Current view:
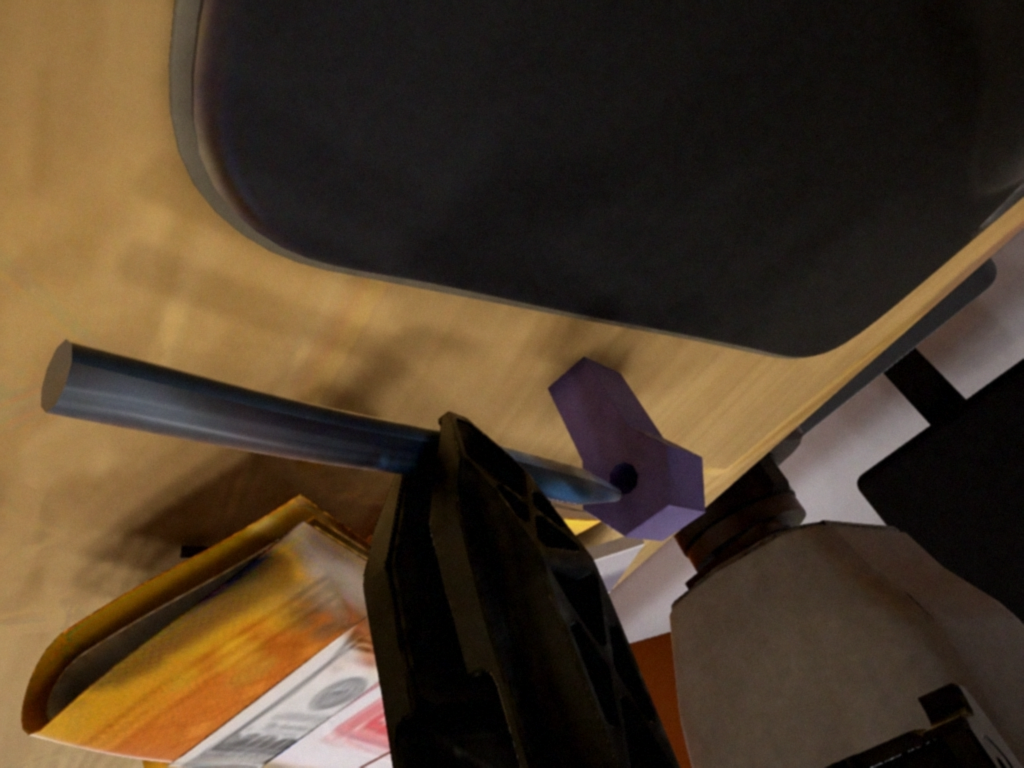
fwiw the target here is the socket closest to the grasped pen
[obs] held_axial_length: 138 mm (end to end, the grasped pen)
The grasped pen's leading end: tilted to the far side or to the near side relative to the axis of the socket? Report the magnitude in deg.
1° to the near side
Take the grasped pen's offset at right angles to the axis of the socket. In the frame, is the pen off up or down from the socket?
down
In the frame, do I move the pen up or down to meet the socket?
up
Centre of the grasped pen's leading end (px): (615, 494)
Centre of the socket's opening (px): (623, 478)
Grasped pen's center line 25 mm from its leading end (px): (562, 483)
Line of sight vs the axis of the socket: 31°
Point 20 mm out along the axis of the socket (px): (584, 469)
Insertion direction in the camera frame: [0.63, 0.22, 0.74]
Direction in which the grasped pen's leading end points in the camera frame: [0.65, 0.23, 0.73]
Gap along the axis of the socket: 2 mm
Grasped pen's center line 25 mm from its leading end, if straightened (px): (564, 484)
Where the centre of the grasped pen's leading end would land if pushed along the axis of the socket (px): (620, 495)
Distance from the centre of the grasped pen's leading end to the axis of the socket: 5 mm
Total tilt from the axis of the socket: 1°
